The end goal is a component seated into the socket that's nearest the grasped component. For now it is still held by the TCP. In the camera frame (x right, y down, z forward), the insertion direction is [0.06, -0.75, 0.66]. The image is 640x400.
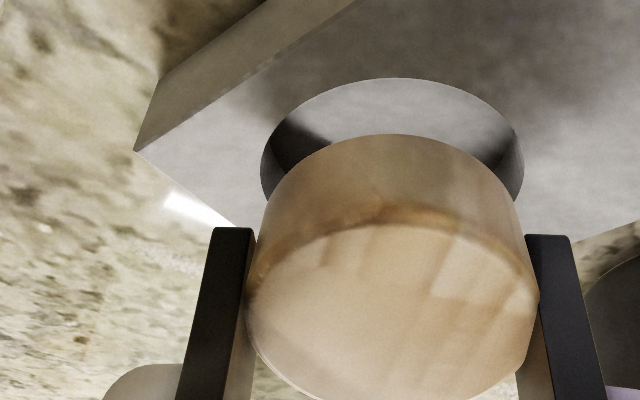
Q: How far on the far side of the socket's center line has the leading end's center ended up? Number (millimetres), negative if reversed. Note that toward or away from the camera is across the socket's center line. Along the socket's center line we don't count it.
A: 2.5
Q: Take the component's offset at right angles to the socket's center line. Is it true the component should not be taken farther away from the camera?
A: Yes
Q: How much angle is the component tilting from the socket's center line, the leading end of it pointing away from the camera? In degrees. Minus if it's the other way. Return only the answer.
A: 12
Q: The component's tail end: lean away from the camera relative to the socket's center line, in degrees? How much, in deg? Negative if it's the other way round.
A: -12
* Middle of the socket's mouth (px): [389, 183]
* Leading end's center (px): [387, 240]
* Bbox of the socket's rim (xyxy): [260, 78, 523, 259]
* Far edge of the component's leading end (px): [389, 326]
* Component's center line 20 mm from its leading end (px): [388, 318]
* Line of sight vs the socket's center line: 47 degrees
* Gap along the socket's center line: 13.1 mm
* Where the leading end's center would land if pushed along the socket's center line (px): [386, 191]
